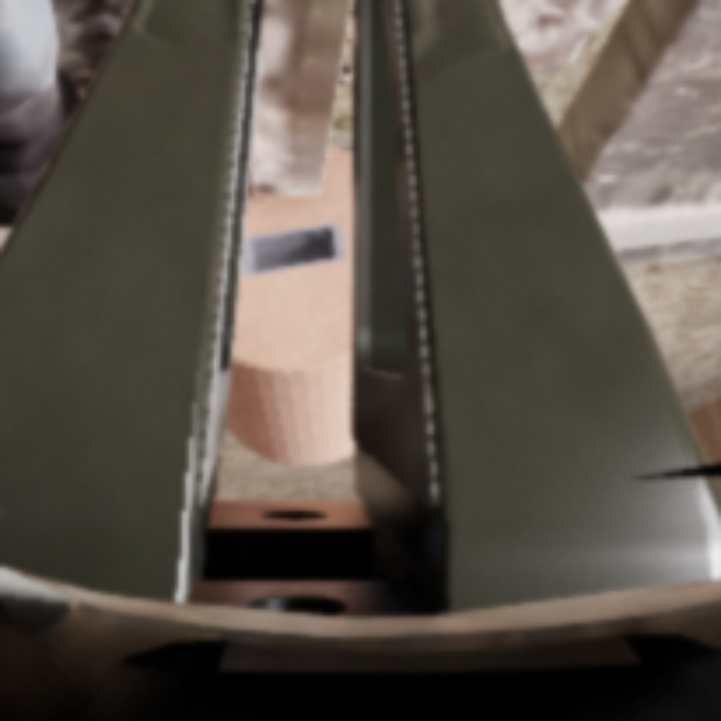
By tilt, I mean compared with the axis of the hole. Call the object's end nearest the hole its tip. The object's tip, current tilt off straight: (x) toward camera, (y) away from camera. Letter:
x
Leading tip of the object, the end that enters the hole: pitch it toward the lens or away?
Away
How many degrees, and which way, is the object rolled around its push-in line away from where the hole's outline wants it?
11.7° clockwise.
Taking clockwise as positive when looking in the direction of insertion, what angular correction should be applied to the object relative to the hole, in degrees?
-11.7°
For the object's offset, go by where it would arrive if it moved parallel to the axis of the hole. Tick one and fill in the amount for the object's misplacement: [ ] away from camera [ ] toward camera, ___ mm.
Away from camera, 9.7 mm
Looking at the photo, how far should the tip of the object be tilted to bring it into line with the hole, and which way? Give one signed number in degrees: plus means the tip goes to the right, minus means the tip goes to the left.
6.0°
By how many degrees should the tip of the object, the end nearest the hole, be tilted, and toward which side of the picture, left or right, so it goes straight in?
6.0° to the right
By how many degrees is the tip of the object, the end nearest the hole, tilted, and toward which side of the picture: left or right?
6.0° to the left
